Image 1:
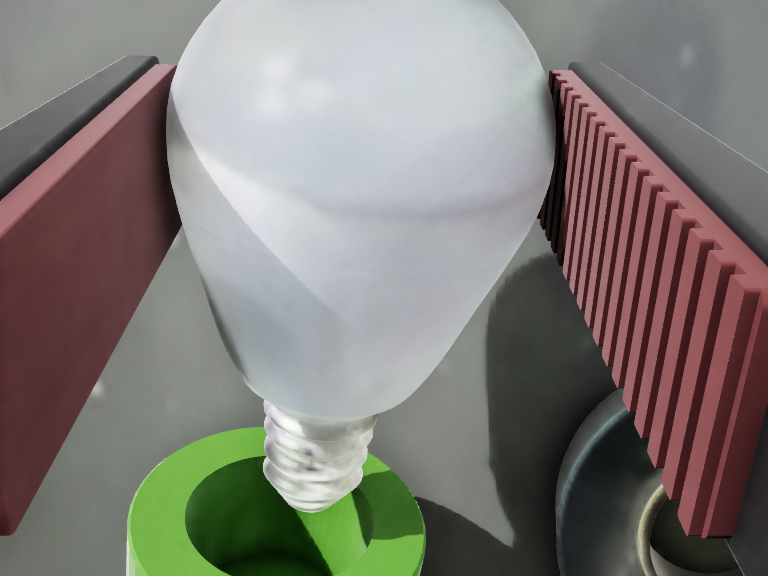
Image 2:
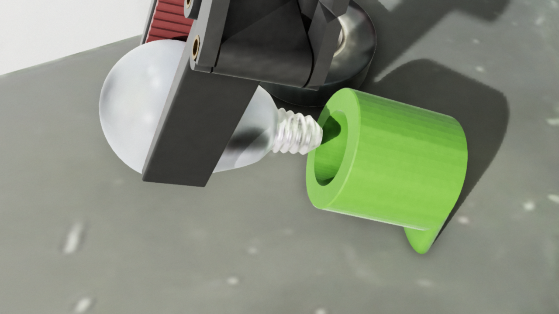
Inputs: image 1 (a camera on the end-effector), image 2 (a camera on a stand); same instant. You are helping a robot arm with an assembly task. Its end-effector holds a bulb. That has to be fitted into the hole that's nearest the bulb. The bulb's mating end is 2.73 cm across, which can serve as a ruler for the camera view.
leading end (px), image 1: [308, 502]
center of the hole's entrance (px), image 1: [281, 514]
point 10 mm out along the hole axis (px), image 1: [287, 468]
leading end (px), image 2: [321, 137]
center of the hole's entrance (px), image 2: [330, 147]
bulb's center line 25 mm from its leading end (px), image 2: [262, 126]
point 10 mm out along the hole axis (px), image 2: [307, 142]
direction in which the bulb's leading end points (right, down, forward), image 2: [0.96, 0.16, 0.24]
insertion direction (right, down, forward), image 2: [0.93, 0.22, 0.30]
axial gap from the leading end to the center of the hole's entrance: 3.4 mm
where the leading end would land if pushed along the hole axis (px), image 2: [329, 139]
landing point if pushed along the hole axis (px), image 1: [306, 518]

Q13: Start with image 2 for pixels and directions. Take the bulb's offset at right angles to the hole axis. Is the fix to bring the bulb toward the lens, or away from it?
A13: Toward the lens, 2.9 mm.

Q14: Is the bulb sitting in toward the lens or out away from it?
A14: out

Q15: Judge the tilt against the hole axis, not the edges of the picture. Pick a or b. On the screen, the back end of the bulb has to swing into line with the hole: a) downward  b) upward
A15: b

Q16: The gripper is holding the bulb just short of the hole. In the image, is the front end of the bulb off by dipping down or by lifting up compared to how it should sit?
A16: up

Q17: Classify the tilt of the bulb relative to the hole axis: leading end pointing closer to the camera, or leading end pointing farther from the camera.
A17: closer

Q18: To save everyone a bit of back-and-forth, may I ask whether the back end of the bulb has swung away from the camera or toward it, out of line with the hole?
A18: Away
